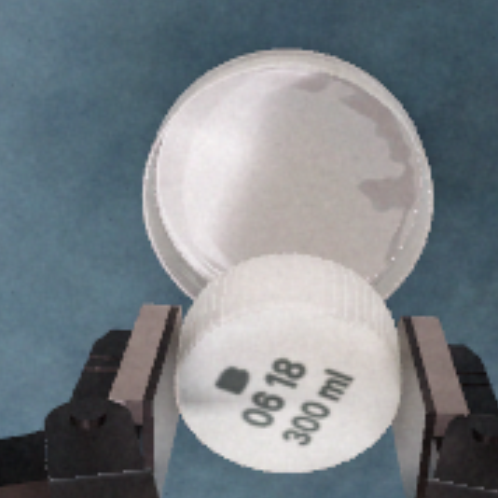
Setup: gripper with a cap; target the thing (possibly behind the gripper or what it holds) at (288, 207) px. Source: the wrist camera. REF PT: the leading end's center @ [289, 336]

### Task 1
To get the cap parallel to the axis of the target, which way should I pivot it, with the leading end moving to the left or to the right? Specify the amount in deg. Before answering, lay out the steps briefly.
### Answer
Leading end at [289, 336]
10 mm back along its center line: [288, 371]
If it were straight, that would be at [289, 364]
The difference has a component of 0.6 px to the left
At about 5.5 px/mm, that's 0.6 / 5.5 = 0.1 mm
Its tail end leans asin(0.1 / 10) = 1° that way, so its leading end points to the right
Final answer: Left, 1°

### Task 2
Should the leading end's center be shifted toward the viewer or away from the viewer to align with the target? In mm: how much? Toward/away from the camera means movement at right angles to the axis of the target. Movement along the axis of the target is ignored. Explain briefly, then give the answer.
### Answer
Leading end at [289, 336], target at [288, 207]
Gap along the axis ≈ 26.7 mm
Pushed straight in, it lands at [290, 274]
Its miss has a component of 66.9 px away from the viewer
Scale that way ≈ 4.34 px/mm
Offset = 66.9 / 4.34 = 15.4 mm
Final answer: Toward, 15.4 mm

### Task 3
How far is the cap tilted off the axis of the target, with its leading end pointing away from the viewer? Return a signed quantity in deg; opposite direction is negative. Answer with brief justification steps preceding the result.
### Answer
If it were straight, the cap would be seen about 30° from end-on
It's seen about 39° from end-on
Its tail end leans 39 - 30 = 9° away from the viewer, so its leading end points toward the viewer
Final answer: -9
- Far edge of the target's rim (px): [286, 330]
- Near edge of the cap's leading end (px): [291, 251]
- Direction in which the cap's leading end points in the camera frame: [-0.02, -0.62, 0.79]
